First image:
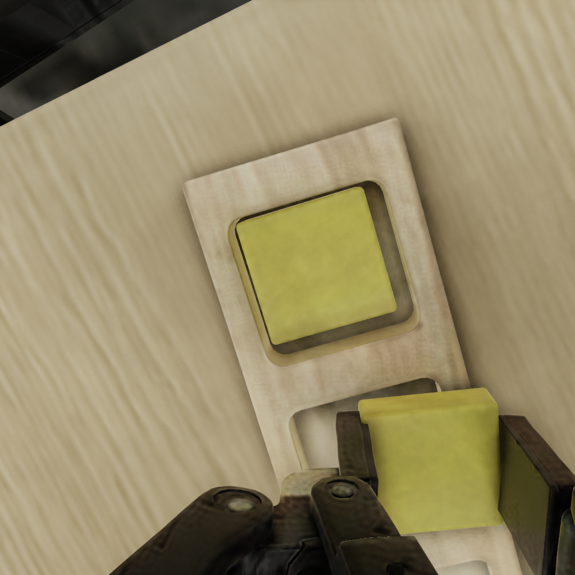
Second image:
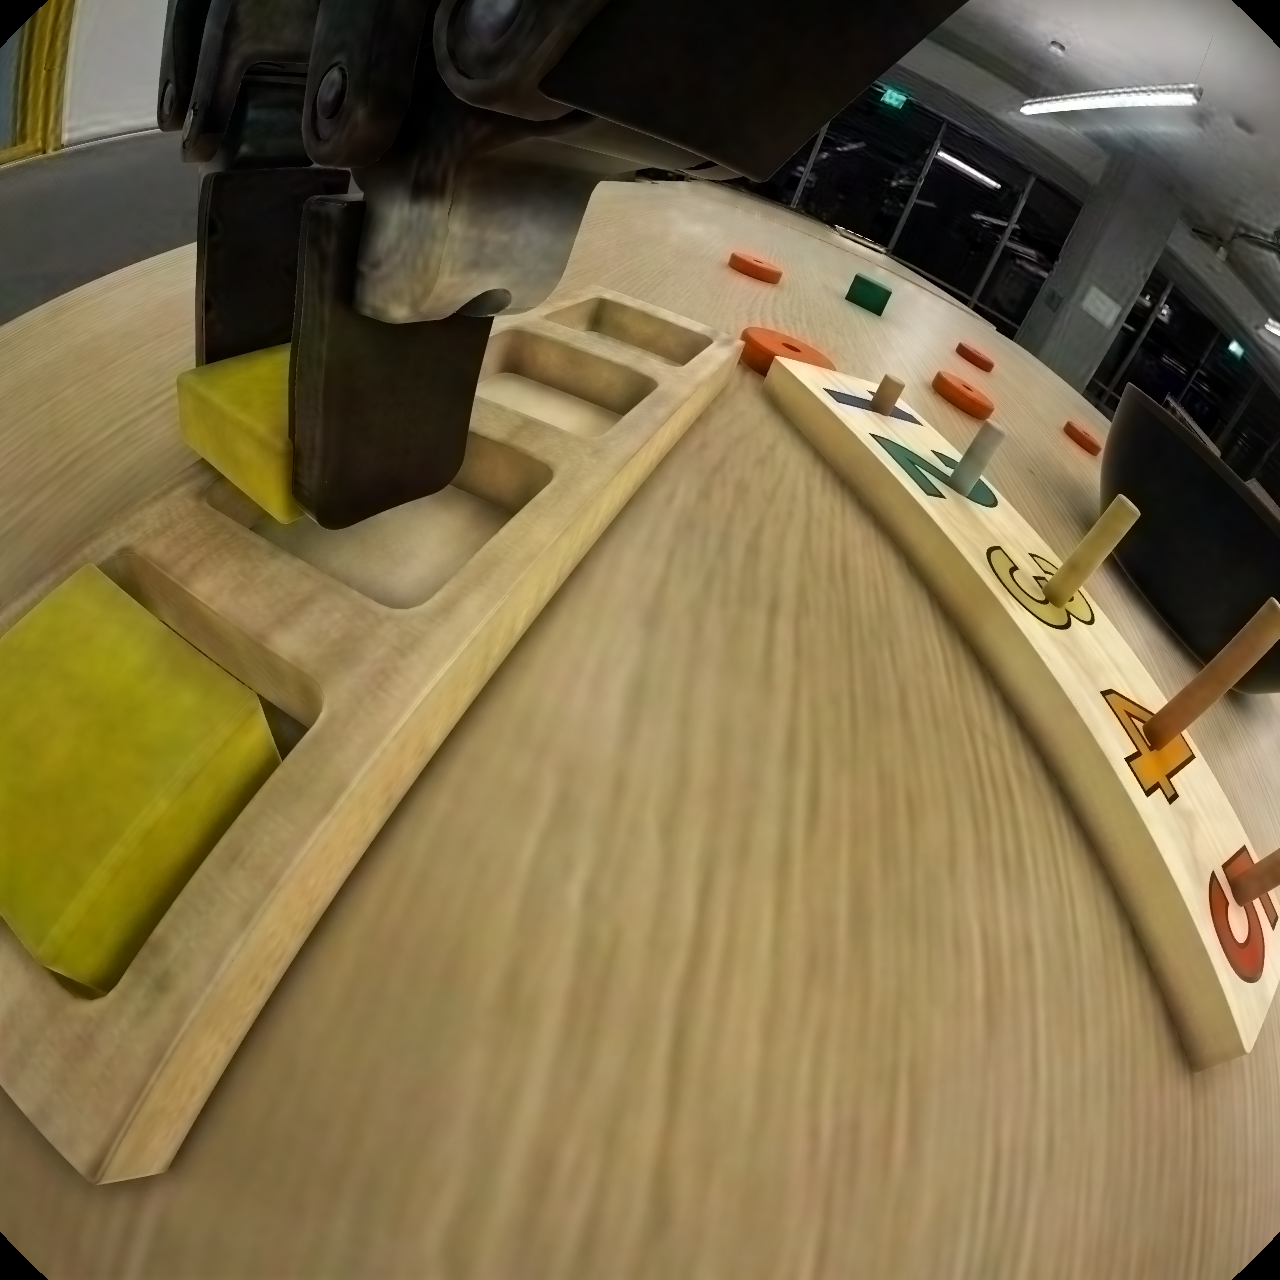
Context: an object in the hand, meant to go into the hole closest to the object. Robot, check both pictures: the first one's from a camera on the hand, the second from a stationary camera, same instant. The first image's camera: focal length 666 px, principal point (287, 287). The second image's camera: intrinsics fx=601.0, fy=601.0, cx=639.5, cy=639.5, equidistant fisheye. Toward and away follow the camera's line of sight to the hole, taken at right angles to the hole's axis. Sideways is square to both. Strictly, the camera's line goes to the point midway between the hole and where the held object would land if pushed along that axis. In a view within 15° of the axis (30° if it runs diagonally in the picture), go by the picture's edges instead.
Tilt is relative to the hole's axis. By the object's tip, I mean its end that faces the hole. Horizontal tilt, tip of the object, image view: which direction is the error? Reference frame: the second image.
Left
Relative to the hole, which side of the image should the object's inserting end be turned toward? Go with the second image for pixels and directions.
Right
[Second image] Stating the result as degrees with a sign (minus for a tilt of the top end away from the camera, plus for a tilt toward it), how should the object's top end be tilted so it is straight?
+4°
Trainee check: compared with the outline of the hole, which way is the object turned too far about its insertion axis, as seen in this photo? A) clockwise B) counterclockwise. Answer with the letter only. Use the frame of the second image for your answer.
A
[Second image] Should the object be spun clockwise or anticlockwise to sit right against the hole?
anticlockwise
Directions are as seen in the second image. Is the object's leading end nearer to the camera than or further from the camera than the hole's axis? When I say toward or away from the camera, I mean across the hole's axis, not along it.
Further
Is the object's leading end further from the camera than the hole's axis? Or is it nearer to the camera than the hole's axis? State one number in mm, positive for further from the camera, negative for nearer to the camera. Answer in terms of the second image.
7
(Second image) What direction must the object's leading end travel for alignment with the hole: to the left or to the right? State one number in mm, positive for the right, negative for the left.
9
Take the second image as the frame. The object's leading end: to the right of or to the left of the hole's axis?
Left
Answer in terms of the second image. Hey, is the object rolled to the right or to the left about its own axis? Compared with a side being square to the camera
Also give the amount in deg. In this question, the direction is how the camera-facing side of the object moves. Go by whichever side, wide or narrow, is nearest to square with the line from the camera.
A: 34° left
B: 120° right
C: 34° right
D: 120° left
C
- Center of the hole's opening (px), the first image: (381, 465)
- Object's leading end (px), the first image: (426, 451)
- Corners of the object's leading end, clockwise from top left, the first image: (357, 398), (486, 385), (492, 502), (368, 513)
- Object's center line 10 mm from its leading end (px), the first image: (433, 470)
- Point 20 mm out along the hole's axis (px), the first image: (388, 501)
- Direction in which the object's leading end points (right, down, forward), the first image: [0.02, -0.22, 0.98]
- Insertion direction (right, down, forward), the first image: [0.06, -0.15, 0.99]
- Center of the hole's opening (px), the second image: (381, 476)
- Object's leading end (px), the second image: (316, 442)
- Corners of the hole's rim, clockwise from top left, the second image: (191, 494), (369, 391), (564, 470), (409, 619)
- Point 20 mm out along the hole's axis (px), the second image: (388, 343)
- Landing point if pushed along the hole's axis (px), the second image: (317, 454)
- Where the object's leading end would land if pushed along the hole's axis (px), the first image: (424, 448)
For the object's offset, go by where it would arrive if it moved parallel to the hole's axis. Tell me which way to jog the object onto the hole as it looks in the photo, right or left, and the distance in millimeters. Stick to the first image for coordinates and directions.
Left, 12 millimeters
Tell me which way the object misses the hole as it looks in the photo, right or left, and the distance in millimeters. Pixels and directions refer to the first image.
Right, 12 millimeters
